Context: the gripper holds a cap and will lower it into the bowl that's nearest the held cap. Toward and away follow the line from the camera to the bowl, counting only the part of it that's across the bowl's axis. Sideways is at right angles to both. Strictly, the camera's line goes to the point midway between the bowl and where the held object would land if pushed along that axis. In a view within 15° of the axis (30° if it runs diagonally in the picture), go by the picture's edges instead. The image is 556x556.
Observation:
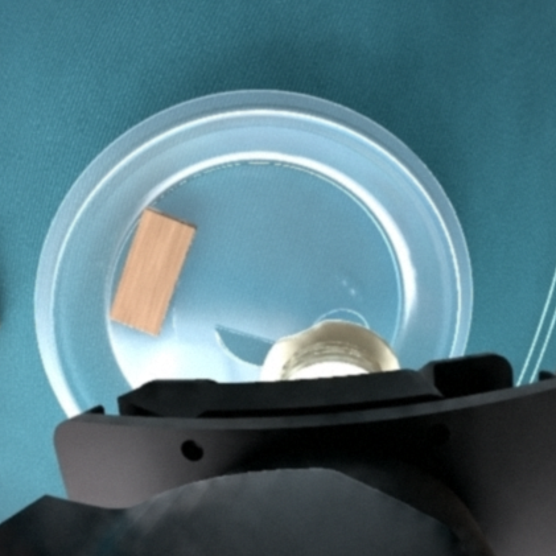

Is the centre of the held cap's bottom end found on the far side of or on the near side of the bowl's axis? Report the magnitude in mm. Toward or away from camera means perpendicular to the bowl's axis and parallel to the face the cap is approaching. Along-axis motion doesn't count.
22.9 mm to the far side
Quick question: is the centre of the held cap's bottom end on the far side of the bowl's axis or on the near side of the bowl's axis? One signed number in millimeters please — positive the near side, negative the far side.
-22.9
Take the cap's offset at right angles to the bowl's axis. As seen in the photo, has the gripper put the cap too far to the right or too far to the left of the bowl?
It has put it too far to the right.
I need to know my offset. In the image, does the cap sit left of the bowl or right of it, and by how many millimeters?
Right of it, 17.2 mm
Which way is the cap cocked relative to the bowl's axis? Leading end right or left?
Right
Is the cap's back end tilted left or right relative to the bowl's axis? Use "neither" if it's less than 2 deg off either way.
Left
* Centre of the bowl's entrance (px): [268, 341]
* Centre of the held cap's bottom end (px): [331, 383]
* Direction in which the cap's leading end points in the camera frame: [0.02, -0.21, 0.98]
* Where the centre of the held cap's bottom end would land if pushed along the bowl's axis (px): [319, 363]
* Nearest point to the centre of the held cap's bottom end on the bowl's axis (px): [275, 360]
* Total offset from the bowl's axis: 28.7 mm
